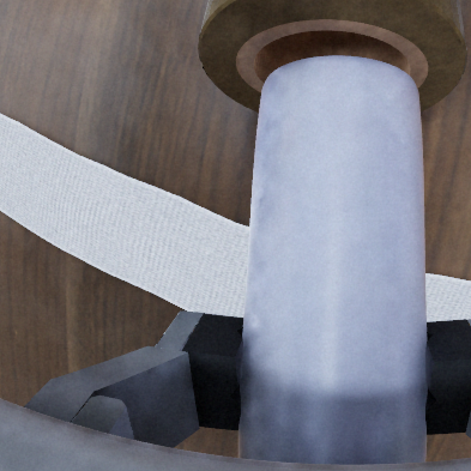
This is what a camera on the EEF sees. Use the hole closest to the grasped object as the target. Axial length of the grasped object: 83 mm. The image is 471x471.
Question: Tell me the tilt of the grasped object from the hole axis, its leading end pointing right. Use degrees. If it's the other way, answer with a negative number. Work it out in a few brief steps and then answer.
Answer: Leading end at (340, 89)
50 mm back along its center line: (335, 321)
If it were straight, that would be at (331, 321)
The difference has a component of 3.3 px right
At about 5.28 px/mm, that's 3.3 / 5.28 = 0.6 mm
Its tail end leans asin(0.6 / 50) = 1° that way, so its leading end points left
Answer: -1
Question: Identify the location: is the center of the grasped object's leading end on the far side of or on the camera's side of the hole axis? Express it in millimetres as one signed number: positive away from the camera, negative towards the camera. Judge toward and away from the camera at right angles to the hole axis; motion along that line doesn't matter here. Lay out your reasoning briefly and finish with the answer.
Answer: Leading end at (340, 89), hole at (331, 71)
Gap along the axis ≈ 4.3 mm
Pushed straight in, it lands at (341, 73)
Its miss has a component of 1.5 px away from the camera
Scale that way ≈ 2.31 px/mm
Offset = 1.5 / 2.31 = 0.6 mm
Answer: 0.6
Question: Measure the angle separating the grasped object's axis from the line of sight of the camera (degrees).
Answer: 61
